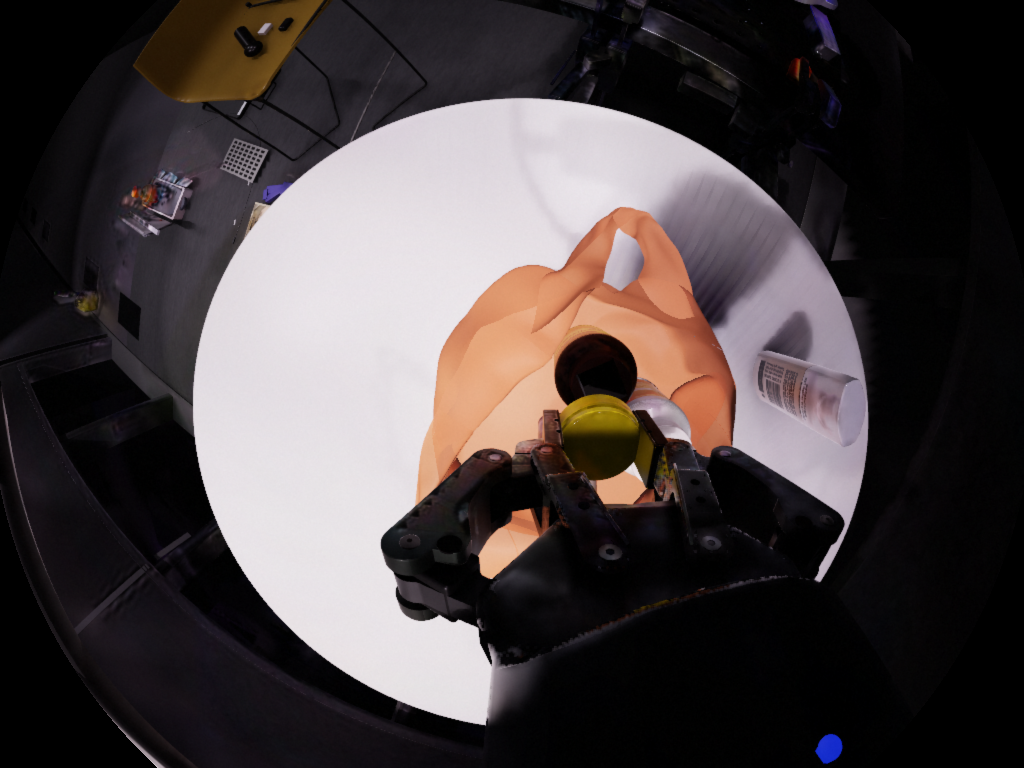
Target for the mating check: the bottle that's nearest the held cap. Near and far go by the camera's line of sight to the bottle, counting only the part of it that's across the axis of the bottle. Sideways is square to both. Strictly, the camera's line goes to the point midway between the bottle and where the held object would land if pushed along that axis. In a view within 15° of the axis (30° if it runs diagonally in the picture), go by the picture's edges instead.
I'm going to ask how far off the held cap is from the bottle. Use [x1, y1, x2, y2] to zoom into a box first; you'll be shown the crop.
[520, 310, 700, 490]
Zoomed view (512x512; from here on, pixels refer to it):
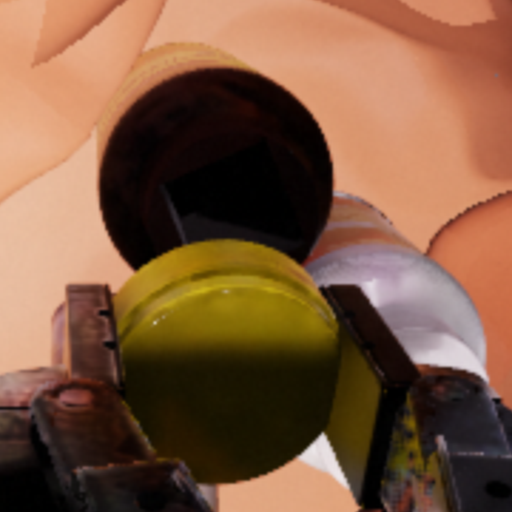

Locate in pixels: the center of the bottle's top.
(234, 217)

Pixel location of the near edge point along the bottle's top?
(201, 138)

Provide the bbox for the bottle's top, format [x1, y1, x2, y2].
[148, 131, 318, 300]

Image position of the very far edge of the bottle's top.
(265, 294)

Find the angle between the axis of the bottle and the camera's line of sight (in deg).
16 degrees

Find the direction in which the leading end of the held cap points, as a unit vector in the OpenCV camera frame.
[0.05, -0.43, 0.90]

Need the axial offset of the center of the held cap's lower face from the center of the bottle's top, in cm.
1.8 cm

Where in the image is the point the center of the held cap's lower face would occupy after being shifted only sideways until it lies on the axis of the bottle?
(249, 244)

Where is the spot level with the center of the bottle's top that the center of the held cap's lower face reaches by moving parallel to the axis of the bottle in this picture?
(203, 310)

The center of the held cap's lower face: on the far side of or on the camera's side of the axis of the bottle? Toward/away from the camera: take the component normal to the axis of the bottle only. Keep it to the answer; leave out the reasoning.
far side

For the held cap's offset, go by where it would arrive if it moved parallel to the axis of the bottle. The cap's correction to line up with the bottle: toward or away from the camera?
Toward

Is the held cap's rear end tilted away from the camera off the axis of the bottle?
yes

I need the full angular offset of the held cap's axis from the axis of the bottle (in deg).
12 degrees
